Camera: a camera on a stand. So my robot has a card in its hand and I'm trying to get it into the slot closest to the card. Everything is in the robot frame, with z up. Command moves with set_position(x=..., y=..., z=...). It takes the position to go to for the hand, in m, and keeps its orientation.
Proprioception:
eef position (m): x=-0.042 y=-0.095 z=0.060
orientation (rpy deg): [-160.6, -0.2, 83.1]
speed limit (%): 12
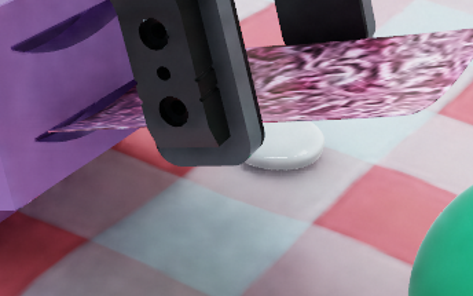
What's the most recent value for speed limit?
12%
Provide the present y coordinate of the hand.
-0.095 m
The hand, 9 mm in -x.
set_position(x=-0.051, y=-0.095, z=0.060)
